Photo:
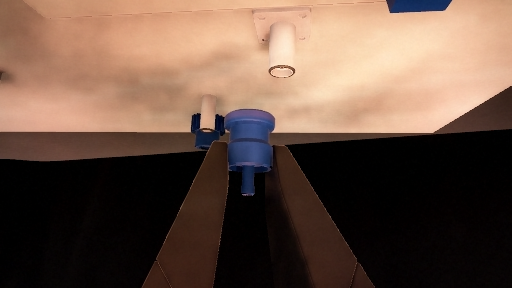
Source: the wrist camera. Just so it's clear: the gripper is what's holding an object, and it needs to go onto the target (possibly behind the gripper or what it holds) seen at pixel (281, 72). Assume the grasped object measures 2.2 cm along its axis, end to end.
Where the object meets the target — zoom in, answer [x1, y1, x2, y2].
[130, 0, 360, 230]
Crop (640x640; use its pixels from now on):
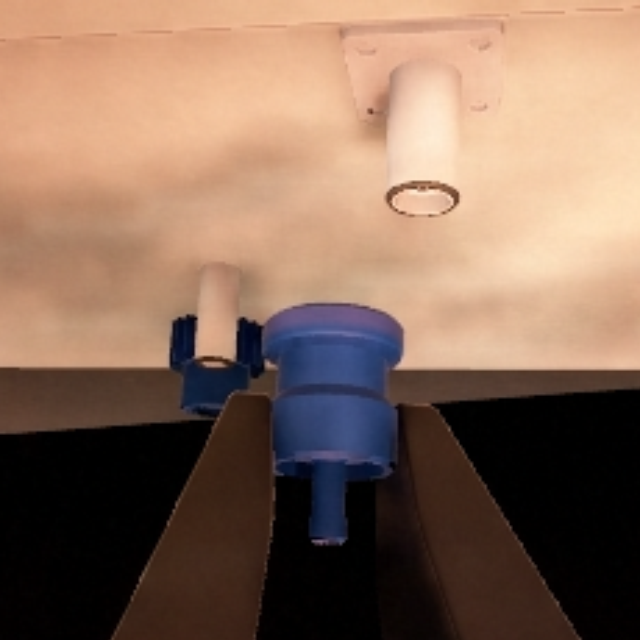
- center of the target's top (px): (422, 202)
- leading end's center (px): (334, 327)
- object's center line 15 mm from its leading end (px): (329, 472)
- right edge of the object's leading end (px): (404, 328)
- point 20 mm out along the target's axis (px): (419, 375)
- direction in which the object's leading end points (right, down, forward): [0.02, -0.96, 0.27]
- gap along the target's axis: 16.7 mm
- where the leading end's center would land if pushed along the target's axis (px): (340, 177)
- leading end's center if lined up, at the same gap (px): (419, 345)
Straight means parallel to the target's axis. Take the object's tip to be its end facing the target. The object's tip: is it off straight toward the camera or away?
Away, by 3°.
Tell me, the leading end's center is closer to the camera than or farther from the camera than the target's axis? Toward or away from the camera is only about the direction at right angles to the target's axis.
closer
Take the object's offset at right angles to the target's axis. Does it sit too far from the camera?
No.
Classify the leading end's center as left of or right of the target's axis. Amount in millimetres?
9.1 mm left
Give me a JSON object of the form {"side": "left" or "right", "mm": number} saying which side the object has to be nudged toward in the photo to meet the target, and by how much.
{"side": "right", "mm": 9.1}
